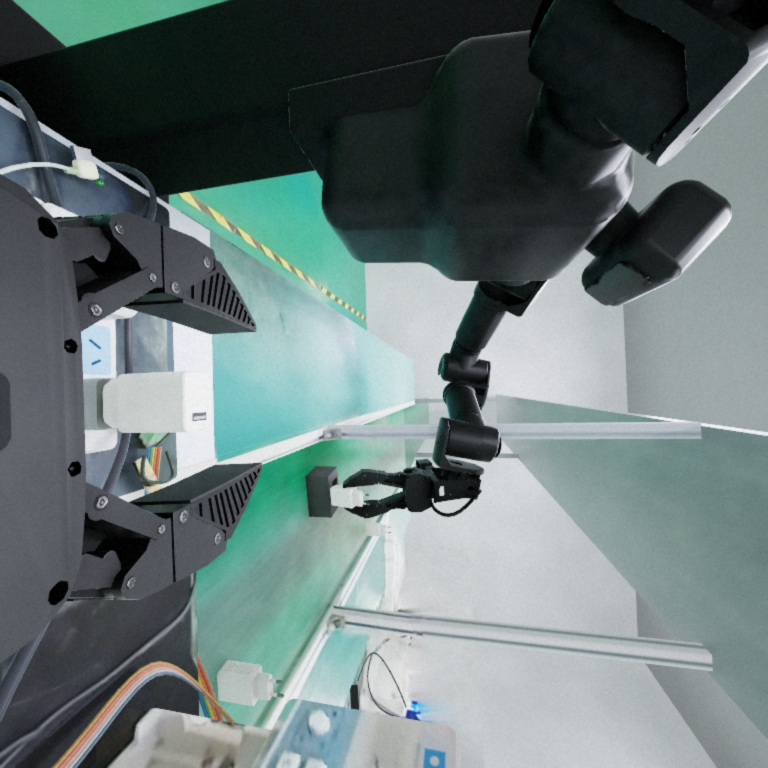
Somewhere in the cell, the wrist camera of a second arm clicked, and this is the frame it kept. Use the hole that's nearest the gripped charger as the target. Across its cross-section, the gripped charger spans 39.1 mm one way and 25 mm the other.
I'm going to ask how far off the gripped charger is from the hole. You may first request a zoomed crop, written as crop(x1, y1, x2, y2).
crop(310, 440, 410, 540)
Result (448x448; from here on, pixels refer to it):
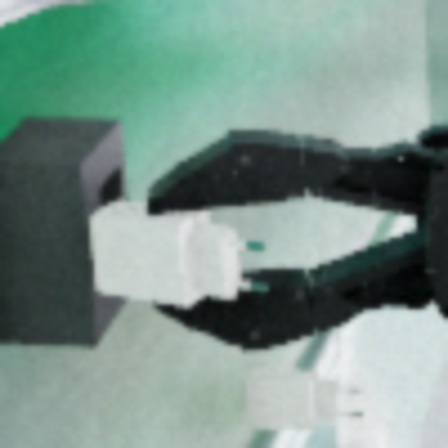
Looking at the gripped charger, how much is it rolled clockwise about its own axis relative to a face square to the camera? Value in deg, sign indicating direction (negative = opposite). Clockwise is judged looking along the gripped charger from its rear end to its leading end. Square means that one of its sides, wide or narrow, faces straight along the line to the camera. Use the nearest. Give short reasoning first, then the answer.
Across its leading end, its midline runs from [103, 206] to [110, 285]
Square to the camera, that would run from [114, 203] to [100, 288]
So it's rolled about 25° counterclockwise
Answer: -25
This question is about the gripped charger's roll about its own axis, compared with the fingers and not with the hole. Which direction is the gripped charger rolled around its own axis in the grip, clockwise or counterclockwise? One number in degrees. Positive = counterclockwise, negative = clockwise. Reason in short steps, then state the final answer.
Across its leading end, its midline runs from [103, 206] to [110, 285]
Square in the fingers, that would run from [104, 205] to [110, 286]
So it's rolled about 2° counterclockwise
Answer: 2
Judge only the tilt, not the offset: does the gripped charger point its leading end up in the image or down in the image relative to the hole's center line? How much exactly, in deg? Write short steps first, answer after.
Leading end at [107, 245]
50 mm back along its center line: [194, 257]
If it were straight, that would be at [207, 249]
The difference has a component of 8.8 px down in the image
At about 2.25 px/mm, that's 8.8 / 2.25 = 3.9 mm
Its rear end leans asin(3.9 / 50) = 4° that way, so its leading end points up in the image
Answer: Up, 4°
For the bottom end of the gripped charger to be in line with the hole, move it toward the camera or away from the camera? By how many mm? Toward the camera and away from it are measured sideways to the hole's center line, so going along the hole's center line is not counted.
Unclear from this view: somewhere between 8.0 mm away and 36.0 mm away. I'd look again from closer, or from another side.
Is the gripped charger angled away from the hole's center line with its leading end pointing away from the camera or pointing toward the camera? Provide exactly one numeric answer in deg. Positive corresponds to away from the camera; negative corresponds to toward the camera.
16
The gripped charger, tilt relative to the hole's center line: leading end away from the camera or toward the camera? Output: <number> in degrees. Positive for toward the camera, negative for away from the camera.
-16
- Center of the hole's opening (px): [113, 218]
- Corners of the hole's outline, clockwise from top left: [120, 163], [127, 246], [106, 275], [99, 188]
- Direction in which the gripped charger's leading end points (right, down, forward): [-0.88, 0.04, 0.48]
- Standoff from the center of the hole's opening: 8.2 mm
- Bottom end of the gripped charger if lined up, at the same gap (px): [129, 218]
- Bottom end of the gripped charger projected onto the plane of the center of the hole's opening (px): [91, 245]
